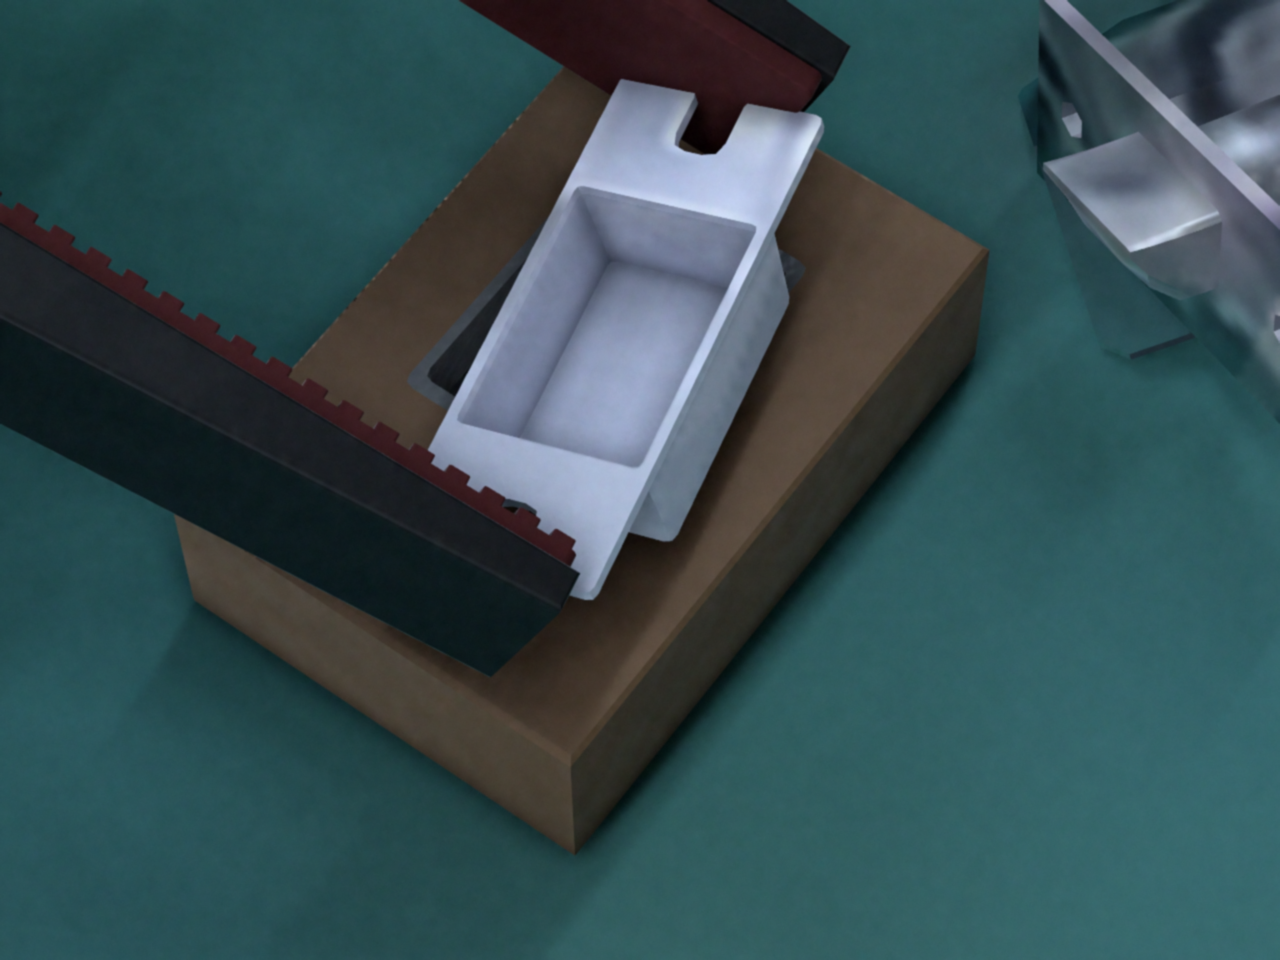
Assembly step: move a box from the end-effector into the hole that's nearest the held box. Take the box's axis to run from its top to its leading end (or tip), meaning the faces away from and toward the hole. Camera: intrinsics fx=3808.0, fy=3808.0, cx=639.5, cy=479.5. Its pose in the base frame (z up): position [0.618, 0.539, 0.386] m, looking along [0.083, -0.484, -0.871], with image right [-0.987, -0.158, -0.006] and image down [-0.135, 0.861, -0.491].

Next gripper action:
Tilt the box's top 13.7° right and 3.4° toward the camera, pivoting on its leading end. Roll it 12.0° clockwise, as seen from its top. Move the box 3.5 mm left and 13.0 mm away from the camera. Then push it straight in.
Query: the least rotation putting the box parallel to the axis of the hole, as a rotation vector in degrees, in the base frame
[-1, -14, 0]
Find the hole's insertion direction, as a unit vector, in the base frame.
[0.00, 0.00, -1.00]
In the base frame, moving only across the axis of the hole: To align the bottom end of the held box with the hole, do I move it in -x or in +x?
+x
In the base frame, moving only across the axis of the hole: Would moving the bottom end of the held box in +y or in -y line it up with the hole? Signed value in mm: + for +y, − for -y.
-12.2
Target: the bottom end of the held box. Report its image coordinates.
(640, 397)
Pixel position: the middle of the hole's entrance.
(607, 324)
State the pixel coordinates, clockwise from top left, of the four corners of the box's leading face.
(608, 255), (794, 299), (674, 547), (485, 497)
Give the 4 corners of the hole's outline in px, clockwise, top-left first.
(609, 164), (790, 272), (606, 492), (423, 376)
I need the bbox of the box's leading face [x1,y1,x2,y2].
[485, 255, 794, 547]
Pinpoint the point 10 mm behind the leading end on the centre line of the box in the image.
(617, 346)
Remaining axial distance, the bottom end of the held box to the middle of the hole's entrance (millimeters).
5.8 mm
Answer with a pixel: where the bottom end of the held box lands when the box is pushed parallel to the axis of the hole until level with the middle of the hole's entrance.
(641, 424)
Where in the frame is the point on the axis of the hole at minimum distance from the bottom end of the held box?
(607, 296)
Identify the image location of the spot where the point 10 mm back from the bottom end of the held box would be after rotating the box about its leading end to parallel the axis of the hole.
(640, 349)
